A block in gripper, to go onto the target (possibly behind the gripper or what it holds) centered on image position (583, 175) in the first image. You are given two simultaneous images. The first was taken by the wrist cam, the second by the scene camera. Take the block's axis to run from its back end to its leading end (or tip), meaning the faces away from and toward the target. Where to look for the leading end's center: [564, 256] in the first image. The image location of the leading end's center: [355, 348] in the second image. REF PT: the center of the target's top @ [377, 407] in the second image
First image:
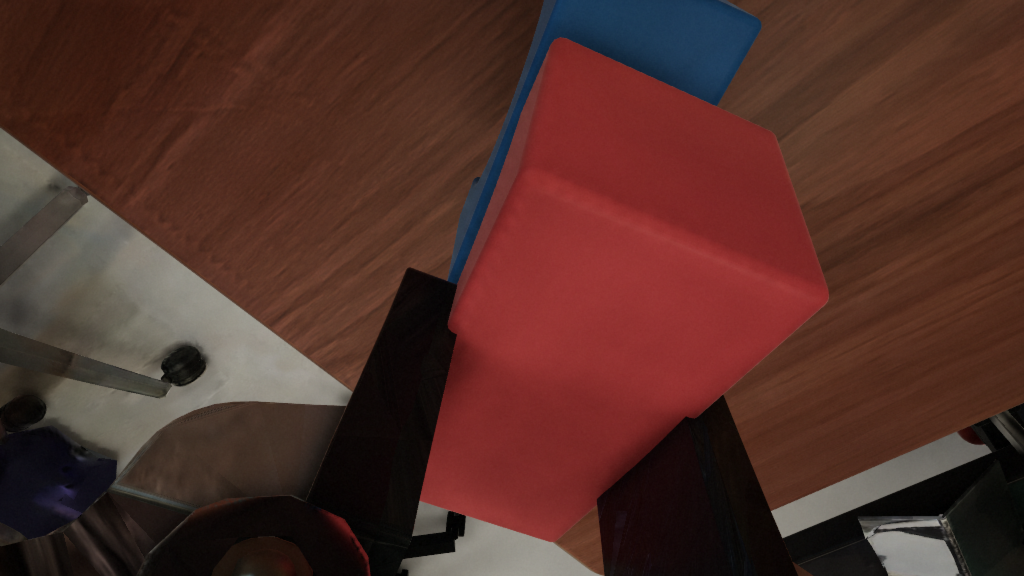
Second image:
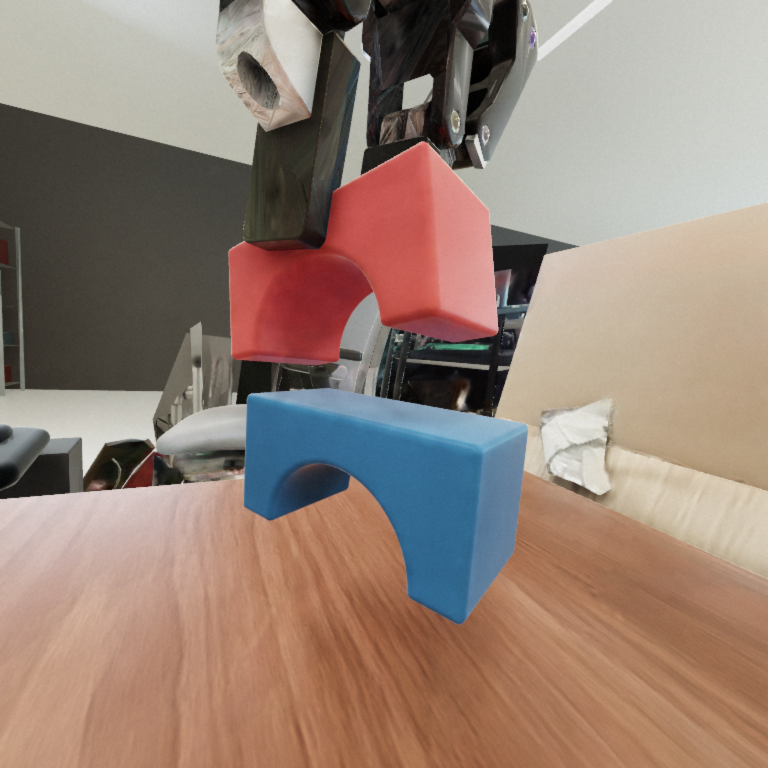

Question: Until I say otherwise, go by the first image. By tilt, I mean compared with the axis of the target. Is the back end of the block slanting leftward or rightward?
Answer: It slants leftward.

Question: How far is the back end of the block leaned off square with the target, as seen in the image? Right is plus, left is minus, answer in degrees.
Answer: -9.1°

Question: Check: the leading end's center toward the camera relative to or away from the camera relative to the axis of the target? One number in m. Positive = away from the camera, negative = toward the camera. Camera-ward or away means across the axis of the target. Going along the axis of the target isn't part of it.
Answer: 0.0067

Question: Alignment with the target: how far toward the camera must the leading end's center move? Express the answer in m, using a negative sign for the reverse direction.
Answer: 0.0067

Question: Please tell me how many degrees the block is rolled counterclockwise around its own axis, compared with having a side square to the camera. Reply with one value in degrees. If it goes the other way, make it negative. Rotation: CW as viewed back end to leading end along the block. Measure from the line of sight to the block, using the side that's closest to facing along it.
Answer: -19.1

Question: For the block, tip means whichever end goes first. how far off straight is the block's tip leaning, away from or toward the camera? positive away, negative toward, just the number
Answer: -8.2°

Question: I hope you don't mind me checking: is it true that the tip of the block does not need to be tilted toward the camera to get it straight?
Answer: Yes

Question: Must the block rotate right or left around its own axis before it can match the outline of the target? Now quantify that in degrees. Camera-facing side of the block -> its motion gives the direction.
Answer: 1.0 degrees left

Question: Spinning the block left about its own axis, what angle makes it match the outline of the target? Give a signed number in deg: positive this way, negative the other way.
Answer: 1.0

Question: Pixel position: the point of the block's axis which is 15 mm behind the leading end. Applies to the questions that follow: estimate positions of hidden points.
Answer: [555, 329]

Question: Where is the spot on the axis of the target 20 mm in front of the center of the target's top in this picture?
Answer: [596, 235]

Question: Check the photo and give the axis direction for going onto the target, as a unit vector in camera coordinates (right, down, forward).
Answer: [0.02, -0.55, 0.83]

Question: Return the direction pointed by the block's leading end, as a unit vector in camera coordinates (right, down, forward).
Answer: [0.14, -0.68, 0.72]

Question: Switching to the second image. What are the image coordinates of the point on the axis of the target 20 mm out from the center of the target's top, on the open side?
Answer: [384, 318]

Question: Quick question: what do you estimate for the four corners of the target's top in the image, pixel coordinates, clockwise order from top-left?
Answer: [244, 393], [328, 387], [531, 423], [481, 448]

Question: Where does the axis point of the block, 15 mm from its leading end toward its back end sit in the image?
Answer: [352, 287]

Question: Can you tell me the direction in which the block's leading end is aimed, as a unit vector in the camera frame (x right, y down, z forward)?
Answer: [0.06, 1.00, -0.06]

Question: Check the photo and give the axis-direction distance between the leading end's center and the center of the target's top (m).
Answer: 0.0128

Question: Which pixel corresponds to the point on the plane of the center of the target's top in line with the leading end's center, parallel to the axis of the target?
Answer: [352, 401]

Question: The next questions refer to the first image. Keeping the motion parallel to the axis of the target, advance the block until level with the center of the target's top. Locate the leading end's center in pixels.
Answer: [560, 217]
